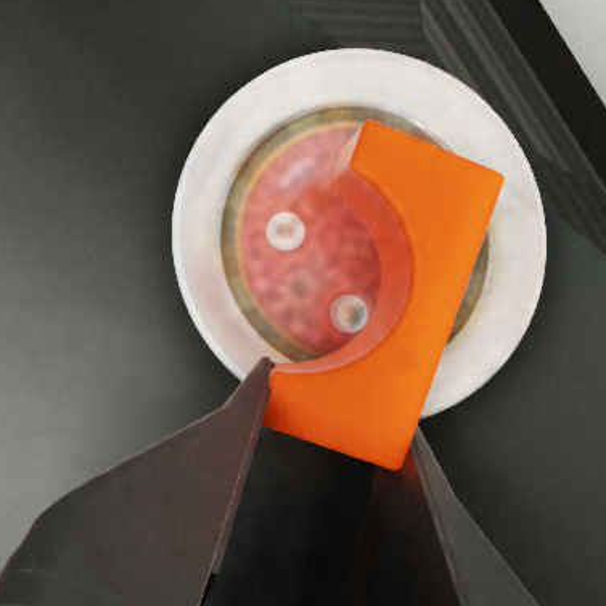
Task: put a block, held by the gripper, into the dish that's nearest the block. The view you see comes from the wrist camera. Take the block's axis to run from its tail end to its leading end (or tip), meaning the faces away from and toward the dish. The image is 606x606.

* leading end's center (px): (356, 298)

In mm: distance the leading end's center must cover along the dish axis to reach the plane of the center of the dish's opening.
Unclear when looking along the axis: roughly 0 to 19 mm. A look from the side would help.
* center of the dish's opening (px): (367, 236)
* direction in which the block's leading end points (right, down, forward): [-0.16, -0.02, 0.99]
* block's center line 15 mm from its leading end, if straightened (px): (370, 292)
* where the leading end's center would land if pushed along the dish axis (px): (354, 298)
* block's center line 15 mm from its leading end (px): (369, 297)
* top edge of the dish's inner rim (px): (367, 56)

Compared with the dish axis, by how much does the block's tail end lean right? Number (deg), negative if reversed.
-1

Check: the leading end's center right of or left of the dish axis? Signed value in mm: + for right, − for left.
-3
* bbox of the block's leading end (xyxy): [247, 146, 460, 447]

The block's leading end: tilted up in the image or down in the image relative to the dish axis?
up

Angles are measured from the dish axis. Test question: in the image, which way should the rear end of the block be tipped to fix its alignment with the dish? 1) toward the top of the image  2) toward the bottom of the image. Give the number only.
1

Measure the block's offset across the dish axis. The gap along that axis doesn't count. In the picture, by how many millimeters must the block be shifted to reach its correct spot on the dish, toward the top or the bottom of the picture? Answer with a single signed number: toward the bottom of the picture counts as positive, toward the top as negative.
-14 mm

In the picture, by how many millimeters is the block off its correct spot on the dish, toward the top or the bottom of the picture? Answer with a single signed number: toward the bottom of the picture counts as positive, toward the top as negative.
+14 mm
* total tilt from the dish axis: 4°
